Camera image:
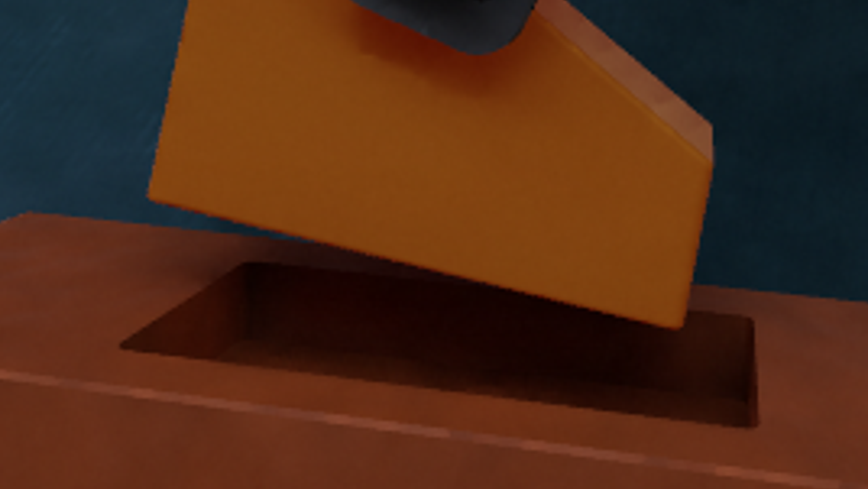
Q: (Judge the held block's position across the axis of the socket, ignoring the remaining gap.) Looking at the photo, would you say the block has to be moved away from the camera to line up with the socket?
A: No

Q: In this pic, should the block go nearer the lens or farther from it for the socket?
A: Nearer

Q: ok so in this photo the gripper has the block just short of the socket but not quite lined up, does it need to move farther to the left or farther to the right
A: farther to the right

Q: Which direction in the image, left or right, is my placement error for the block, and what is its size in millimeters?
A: Left, 3.8 mm

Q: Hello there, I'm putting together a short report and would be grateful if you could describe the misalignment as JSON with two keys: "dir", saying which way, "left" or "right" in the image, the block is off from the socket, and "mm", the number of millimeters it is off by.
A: {"dir": "left", "mm": 3.8}

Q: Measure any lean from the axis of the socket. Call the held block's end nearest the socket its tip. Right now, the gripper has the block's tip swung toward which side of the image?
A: Left

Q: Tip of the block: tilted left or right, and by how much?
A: Left by 8°

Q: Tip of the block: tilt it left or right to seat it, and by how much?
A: Right by 8°
